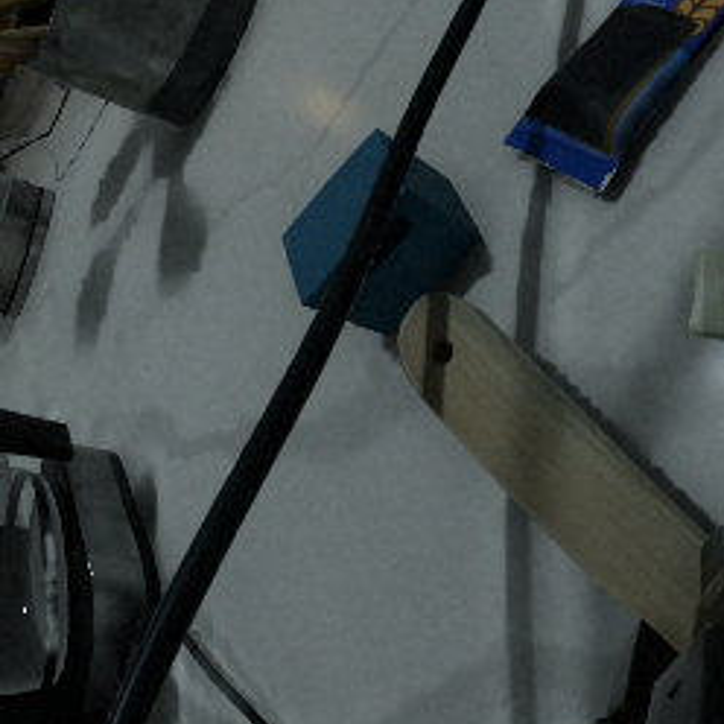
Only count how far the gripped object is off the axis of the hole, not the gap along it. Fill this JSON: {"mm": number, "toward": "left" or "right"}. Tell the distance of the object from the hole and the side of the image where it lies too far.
{"mm": 3, "toward": "right"}

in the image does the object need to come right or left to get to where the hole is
left

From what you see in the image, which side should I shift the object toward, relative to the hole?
The left

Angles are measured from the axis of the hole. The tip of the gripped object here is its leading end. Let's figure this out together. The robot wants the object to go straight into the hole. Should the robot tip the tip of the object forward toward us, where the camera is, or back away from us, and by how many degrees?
Forward toward us, 4 degrees.

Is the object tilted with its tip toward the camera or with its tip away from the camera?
It's tilted 4° with its tip away from the camera.

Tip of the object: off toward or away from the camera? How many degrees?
Away, 4°

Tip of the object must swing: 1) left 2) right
2

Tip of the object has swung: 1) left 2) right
1

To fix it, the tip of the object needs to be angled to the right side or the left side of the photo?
It needs to be angled to the right side.
